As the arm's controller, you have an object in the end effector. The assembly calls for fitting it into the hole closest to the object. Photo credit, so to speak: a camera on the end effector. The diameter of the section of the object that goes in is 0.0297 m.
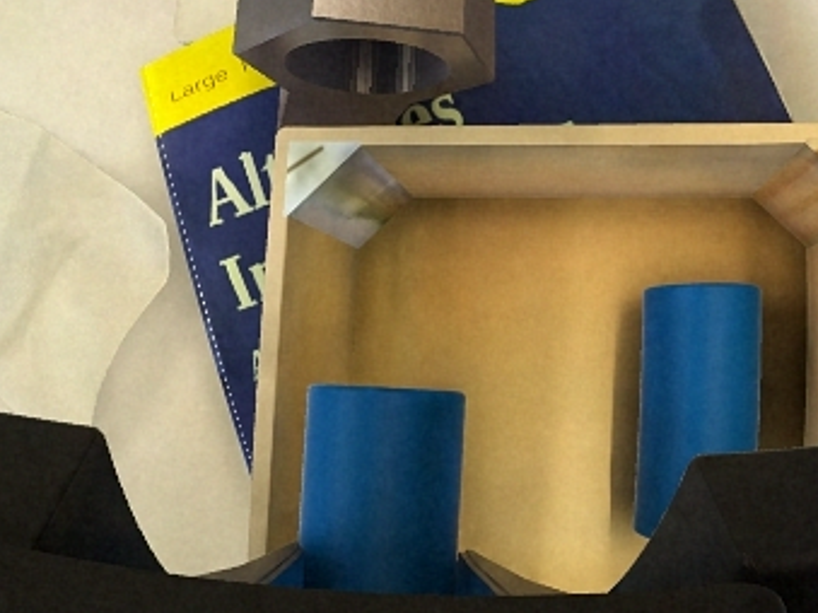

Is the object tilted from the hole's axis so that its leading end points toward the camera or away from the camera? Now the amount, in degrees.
Away, 4 degrees
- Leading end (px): (387, 388)
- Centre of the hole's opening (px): (366, 68)
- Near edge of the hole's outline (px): (366, 38)
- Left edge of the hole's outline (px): (282, 64)
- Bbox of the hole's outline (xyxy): [283, 38, 449, 93]
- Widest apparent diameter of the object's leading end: 158 px
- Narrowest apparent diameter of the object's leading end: 2 px
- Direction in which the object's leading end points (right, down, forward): [0.05, -0.94, 0.33]
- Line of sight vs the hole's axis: 71 degrees
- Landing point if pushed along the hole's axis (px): (401, 69)
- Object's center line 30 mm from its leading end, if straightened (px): (380, 542)
